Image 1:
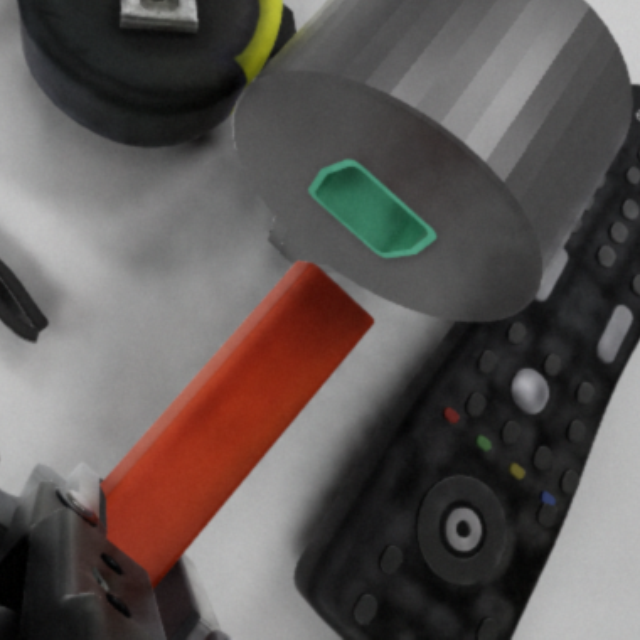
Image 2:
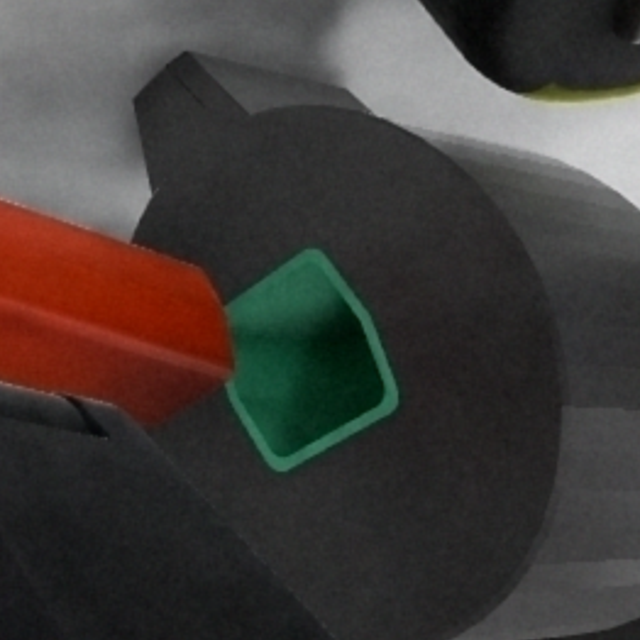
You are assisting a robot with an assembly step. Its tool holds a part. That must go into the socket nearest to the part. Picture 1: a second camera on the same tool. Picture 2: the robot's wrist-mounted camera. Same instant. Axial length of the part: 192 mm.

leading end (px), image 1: (332, 292)
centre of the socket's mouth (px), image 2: (295, 358)
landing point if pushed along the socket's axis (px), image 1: (377, 230)

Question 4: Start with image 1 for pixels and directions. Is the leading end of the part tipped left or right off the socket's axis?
right

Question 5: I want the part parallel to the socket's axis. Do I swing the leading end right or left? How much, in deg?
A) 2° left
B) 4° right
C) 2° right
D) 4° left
D
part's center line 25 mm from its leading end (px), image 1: (253, 384)
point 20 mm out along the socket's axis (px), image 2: (197, 351)
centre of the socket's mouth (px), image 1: (368, 212)
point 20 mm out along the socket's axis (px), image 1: (316, 282)
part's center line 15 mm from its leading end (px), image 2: (94, 321)
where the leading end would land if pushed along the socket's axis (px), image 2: (263, 353)

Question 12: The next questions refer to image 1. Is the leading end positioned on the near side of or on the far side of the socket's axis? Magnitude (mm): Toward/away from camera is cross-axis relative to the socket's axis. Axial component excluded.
far side, 4.1 mm

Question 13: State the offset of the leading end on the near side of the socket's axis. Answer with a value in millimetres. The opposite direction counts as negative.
-4.1

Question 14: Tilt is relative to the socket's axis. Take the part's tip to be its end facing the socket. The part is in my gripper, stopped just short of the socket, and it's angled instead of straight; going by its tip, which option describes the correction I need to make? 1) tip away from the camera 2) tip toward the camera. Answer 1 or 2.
1
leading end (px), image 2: (176, 346)
